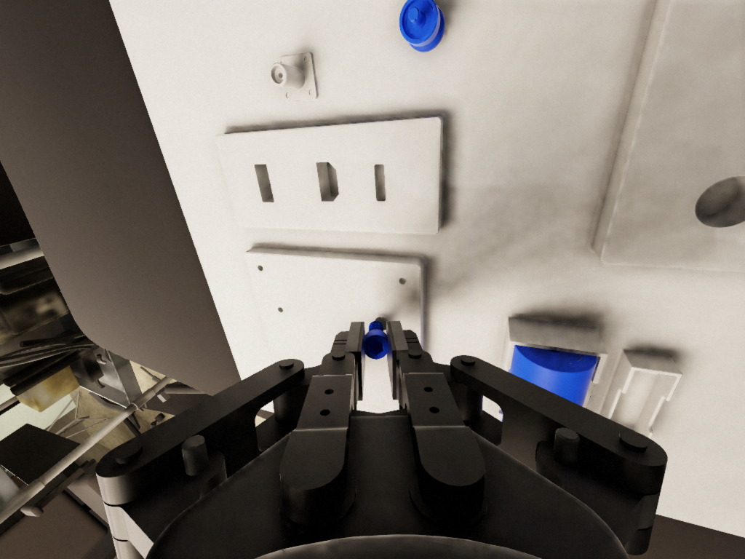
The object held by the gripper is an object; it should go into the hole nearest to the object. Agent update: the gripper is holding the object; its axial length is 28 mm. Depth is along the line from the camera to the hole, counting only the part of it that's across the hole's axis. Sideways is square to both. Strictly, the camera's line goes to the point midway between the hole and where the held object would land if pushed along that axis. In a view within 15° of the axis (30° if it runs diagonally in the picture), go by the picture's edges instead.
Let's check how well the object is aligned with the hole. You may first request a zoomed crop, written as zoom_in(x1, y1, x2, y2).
zoom_in(310, 290, 410, 390)
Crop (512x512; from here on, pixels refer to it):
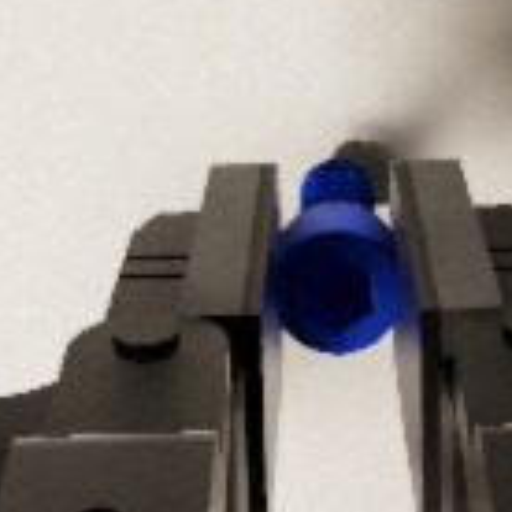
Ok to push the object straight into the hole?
No. Tilt the object's tail end 9.9° left and 22.7° away from the camera, pivoting on its leading end. Move the object 2 mm right and 1 mm towards the camera. Then guide it straight in.
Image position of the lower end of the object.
(336, 191)
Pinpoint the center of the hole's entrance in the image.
(366, 173)
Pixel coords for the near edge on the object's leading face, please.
(351, 159)
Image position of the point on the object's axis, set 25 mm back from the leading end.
(337, 281)
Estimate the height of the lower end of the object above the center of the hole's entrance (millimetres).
4 mm
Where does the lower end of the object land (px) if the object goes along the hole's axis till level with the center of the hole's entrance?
(348, 170)
